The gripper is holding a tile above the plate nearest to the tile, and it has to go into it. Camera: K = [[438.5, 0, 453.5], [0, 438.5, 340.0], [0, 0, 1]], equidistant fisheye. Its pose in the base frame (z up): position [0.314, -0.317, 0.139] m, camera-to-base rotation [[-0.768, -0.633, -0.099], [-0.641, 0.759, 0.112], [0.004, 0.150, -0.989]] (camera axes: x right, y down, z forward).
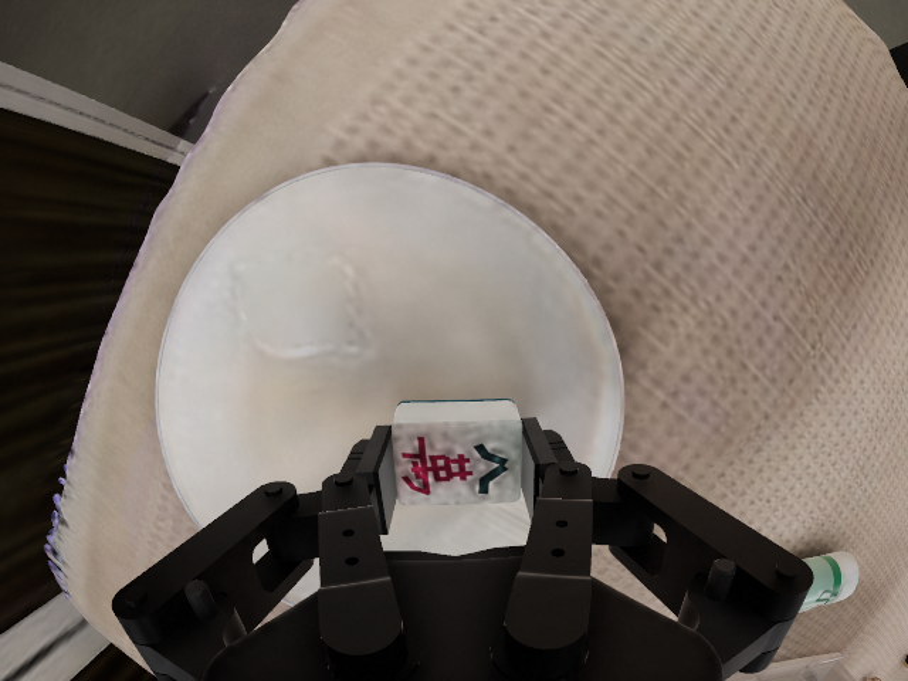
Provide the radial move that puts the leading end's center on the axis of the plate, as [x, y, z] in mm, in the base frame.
[31.0, 18.9, 0.0]
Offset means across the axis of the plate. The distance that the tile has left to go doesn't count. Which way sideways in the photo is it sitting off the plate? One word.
right
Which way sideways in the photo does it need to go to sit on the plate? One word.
left
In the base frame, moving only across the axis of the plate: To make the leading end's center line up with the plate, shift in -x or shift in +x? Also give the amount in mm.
31.0 mm +x
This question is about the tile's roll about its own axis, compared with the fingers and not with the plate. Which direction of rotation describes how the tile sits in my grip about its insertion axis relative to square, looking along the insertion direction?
Clockwise
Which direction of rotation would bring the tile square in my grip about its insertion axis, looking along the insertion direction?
Counterclockwise
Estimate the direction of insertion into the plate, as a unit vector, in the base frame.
[0.00, 0.00, -1.00]
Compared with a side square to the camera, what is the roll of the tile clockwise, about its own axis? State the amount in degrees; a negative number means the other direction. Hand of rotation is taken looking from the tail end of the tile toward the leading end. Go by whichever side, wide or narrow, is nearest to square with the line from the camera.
1
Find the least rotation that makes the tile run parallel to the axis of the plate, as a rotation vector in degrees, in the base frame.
[5, 5, 0]
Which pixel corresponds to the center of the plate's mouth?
(368, 411)
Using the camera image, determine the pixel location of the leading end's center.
(457, 440)
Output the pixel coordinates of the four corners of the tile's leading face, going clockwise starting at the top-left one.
(396, 399), (516, 396), (513, 475), (402, 478)
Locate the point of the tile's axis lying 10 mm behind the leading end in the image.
(458, 453)
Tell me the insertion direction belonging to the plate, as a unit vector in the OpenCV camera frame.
[0.00, -0.15, 0.99]
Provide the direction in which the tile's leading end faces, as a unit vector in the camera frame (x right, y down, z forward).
[-0.01, -0.26, 0.96]
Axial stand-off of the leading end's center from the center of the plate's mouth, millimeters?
17.0 mm
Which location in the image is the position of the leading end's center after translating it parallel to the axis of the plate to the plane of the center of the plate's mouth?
(457, 424)
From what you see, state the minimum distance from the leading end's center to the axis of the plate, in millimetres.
36.3
